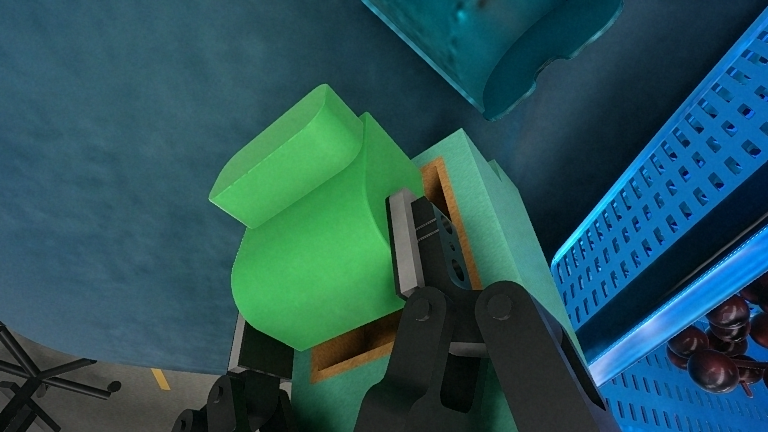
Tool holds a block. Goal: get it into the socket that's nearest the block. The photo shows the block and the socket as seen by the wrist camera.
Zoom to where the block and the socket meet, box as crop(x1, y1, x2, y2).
crop(290, 32, 690, 432)
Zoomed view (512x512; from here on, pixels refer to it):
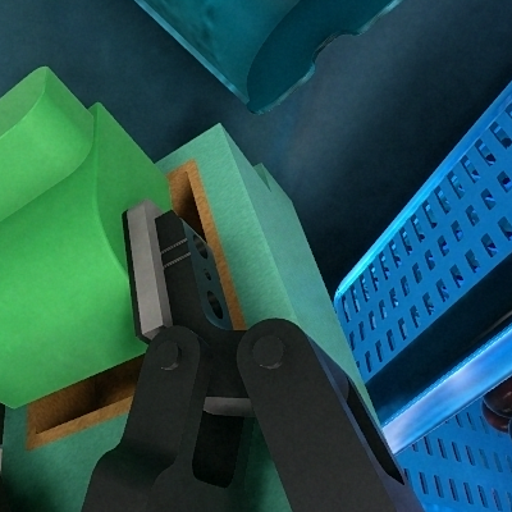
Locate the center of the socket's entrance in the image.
(115, 294)
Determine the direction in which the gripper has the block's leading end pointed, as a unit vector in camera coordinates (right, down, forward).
[0.61, 0.57, 0.55]
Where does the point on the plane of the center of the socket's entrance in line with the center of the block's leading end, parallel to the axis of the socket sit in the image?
(103, 292)
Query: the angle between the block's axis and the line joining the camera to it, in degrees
55
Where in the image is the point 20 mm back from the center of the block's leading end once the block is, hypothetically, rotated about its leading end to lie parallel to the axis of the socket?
(52, 258)
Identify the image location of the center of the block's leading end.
(95, 287)
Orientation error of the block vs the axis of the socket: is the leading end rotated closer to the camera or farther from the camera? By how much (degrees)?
5° closer
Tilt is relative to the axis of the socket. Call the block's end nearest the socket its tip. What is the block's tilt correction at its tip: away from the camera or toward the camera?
The tip needs 5° away from the camera.
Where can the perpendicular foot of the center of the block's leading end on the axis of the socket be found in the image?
(107, 289)
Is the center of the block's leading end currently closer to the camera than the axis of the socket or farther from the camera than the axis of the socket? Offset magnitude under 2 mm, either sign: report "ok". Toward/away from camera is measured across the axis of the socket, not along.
farther
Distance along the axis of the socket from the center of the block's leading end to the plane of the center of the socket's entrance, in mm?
4.3 mm
